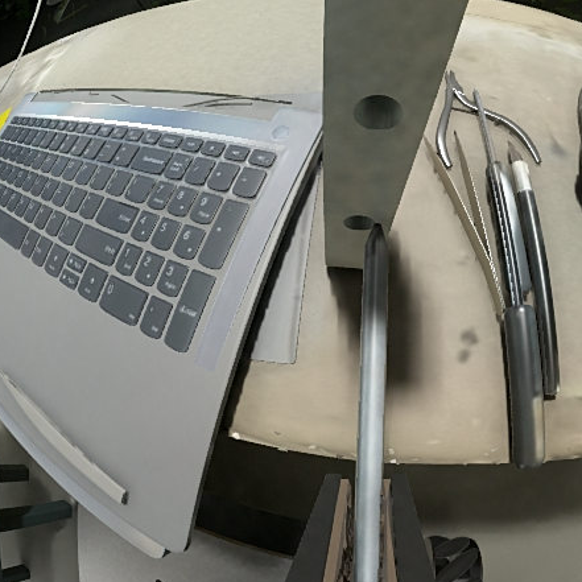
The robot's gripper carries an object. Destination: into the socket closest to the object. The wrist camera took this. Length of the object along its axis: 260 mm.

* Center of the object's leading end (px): (377, 222)
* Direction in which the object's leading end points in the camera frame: [0.03, -0.92, 0.39]
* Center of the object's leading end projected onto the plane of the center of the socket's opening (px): (377, 220)
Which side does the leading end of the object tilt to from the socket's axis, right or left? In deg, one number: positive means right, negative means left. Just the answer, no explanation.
-1
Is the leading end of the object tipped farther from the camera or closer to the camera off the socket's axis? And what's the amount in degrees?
0 degrees
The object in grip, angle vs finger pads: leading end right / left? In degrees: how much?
Right, 2 degrees
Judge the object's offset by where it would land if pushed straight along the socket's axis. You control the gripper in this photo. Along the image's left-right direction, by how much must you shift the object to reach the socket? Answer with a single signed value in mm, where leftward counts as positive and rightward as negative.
+6.0 mm
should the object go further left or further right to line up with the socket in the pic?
further left
